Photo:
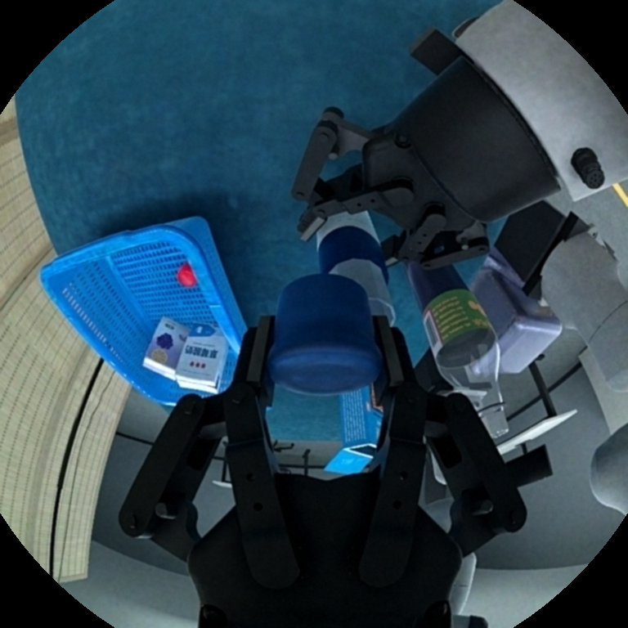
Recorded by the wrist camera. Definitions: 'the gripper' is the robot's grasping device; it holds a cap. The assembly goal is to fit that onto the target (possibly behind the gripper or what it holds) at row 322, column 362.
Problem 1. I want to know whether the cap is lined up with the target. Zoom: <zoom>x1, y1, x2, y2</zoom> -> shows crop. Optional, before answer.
<zoom>150, 150, 430, 430</zoom>
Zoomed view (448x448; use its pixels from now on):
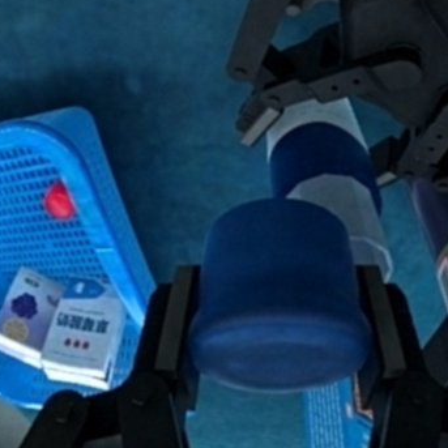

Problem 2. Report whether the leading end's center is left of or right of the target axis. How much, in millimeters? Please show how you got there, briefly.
Leading end at [277, 250], target at [339, 275]
Gap along the axis ≈ 5.8 mm
Pushed straight on, it lands at [277, 237]
Its miss has a component of 57.5 px left
Scale that way ≈ 2.97 px/mm
Offset = 57.5 / 2.97 = 19.4 mm
=> Left, 19.4 mm

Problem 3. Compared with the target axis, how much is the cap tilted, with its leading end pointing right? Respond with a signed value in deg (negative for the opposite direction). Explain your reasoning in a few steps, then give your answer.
Leading end at [277, 250]
30 mm back along its center line: [279, 338]
If it were straight, that would be at [280, 332]
The difference has a component of 2.4 px left
At about 3.77 px/mm, that's 2.4 / 3.77 = 0.6 mm
Its tail end leans asin(0.6 / 30) = 1° that way, so its leading end points right
=> 1

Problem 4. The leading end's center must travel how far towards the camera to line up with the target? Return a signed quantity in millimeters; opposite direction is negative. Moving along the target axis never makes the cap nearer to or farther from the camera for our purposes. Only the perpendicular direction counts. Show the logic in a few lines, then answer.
Leading end at [277, 250], target at [339, 275]
Gap along the axis ≈ 5.8 mm
Pushed straight on, it lands at [277, 237]
Its miss has a component of 44.3 px closer to the camera
Scale that way ≈ 2.05 px/mm
Offset = 44.3 / 2.05 = 21.6 mm
=> -21.6

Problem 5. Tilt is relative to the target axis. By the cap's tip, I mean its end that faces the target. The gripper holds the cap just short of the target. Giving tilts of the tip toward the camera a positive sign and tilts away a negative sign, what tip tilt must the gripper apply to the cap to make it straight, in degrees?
-6°

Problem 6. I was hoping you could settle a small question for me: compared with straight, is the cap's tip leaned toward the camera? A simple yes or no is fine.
Yes
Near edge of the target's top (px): [337, 235]
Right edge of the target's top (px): [393, 269]
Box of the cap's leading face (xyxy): [204, 197, 350, 291]
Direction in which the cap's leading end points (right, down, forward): [0.00, -0.80, 0.61]
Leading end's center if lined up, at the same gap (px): [341, 288]
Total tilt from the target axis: 6°
